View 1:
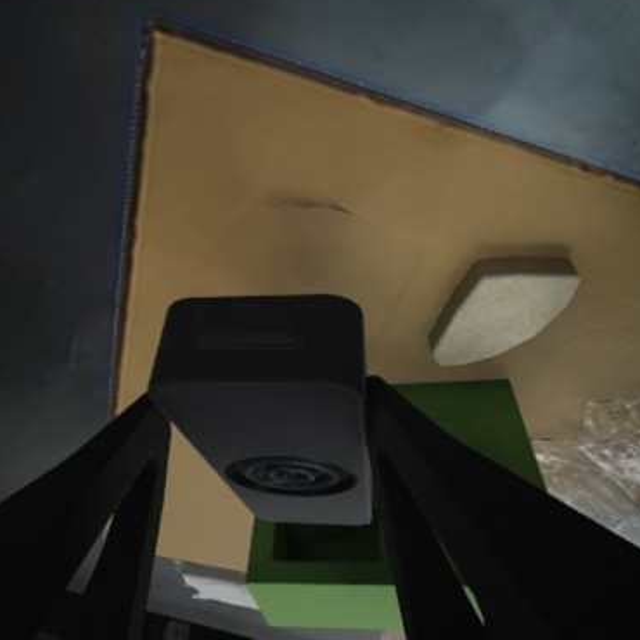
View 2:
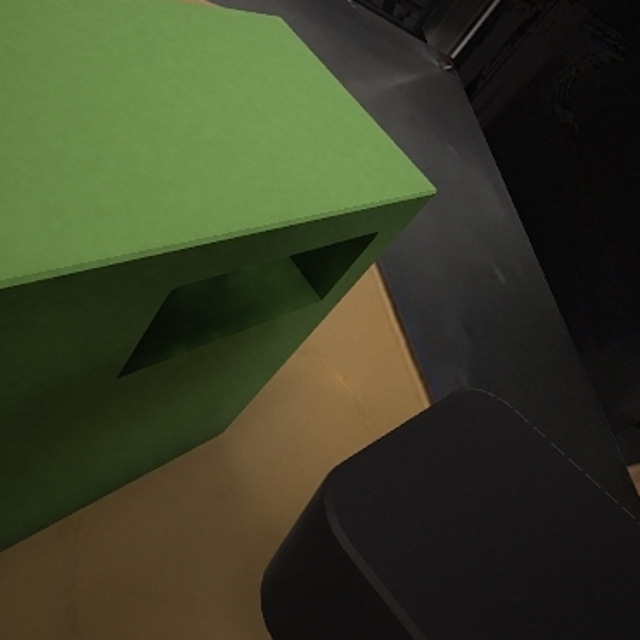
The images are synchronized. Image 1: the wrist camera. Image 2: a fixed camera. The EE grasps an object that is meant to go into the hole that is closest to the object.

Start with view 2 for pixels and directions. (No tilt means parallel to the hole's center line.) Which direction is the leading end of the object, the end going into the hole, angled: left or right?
left
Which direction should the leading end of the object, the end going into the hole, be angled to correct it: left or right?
right
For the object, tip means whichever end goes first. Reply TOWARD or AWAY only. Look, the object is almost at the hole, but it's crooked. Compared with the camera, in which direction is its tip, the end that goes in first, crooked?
AWAY
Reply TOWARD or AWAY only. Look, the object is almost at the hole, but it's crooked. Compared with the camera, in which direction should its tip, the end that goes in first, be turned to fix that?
TOWARD
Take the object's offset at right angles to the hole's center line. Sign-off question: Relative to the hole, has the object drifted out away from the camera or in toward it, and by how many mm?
Out away from the camera, 1.4 mm
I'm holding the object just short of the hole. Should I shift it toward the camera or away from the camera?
I should shift it toward the camera.
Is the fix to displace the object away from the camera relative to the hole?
No
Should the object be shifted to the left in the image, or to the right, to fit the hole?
It should be shifted to the right.
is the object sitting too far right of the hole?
no
